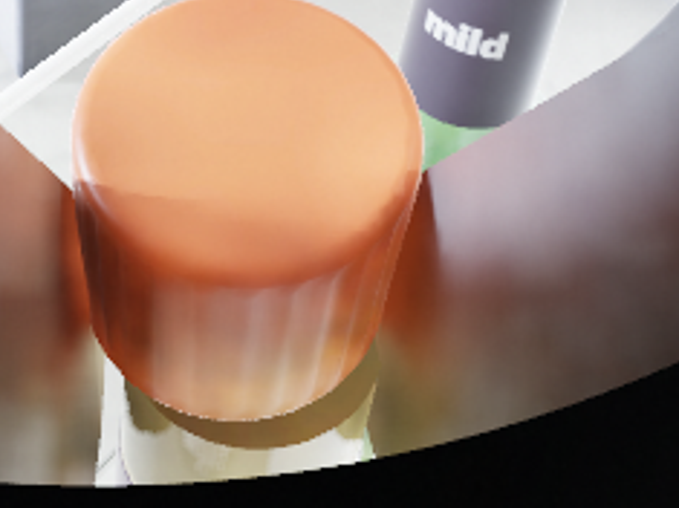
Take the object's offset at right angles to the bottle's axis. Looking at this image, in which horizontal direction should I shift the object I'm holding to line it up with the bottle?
To the right.
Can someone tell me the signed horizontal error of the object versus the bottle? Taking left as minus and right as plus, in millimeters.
-2 mm
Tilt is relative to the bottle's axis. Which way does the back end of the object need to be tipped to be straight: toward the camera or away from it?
The back end needs to be tipped away from the camera.
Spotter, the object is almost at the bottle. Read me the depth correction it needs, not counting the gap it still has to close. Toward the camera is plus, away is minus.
+2 mm
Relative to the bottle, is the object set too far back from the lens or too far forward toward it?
Too far back from the lens, 2 mm.
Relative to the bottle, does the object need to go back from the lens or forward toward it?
Forward toward the lens, 2 mm.
